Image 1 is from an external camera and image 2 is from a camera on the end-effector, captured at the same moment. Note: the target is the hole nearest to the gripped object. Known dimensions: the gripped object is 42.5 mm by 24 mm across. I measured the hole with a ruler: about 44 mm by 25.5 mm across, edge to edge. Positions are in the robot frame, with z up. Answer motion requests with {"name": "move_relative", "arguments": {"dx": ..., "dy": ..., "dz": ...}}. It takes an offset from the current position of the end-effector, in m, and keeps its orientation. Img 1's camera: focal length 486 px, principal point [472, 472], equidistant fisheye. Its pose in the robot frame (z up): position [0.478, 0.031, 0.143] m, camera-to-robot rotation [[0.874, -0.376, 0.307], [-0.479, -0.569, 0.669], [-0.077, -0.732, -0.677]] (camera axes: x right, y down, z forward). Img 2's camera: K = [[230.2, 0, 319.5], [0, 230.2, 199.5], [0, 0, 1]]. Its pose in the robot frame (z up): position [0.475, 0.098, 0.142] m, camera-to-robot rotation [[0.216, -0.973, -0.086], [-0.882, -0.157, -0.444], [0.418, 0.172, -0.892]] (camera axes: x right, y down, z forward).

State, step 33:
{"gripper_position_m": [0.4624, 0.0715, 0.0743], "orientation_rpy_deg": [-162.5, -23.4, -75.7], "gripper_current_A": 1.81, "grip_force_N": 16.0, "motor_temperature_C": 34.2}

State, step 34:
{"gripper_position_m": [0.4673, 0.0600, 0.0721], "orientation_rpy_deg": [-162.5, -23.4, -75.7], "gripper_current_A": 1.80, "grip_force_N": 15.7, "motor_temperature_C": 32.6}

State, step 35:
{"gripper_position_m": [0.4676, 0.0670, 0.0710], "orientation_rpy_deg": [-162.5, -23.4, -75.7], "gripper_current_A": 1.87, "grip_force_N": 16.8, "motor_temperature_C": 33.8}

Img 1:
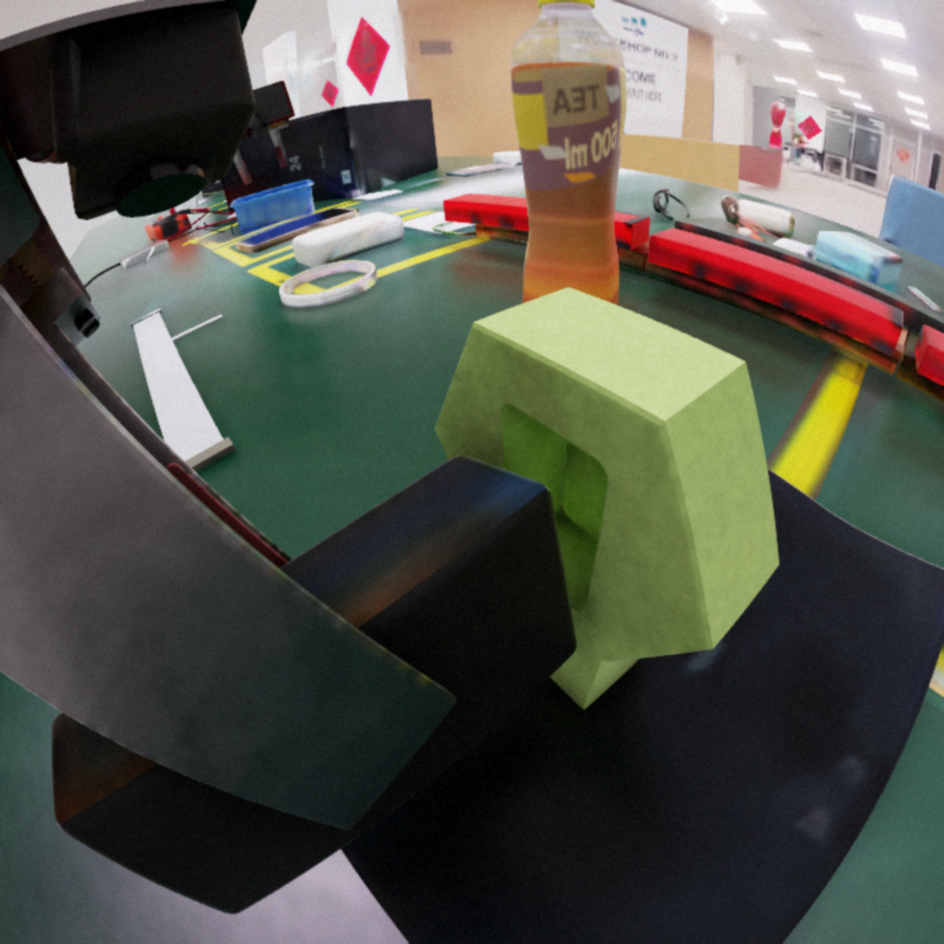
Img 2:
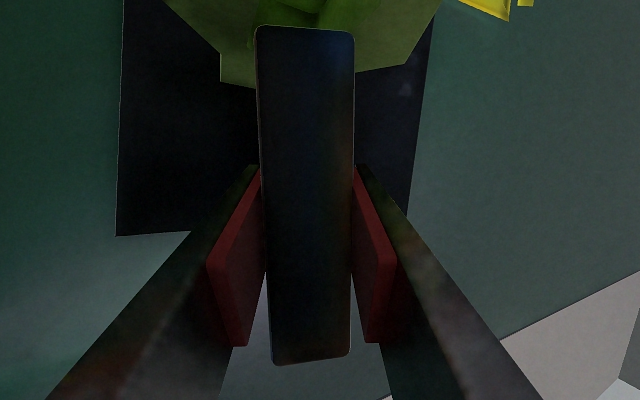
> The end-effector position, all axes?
[0.4676, 0.0670, 0.0710]

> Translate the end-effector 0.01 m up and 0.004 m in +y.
{"name": "move_relative", "arguments": {"dx": 0.0000, "dy": 0.0040, "dz": 0.0100}}

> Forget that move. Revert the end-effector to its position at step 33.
{"name": "move_relative", "arguments": {"dx": -0.0052, "dy": 0.0045, "dz": 0.0033}}

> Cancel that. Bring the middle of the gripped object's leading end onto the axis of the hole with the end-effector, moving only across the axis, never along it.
{"name": "move_relative", "arguments": {"dx": -0.0002, "dy": 0.0015, "dz": 0.0038}}
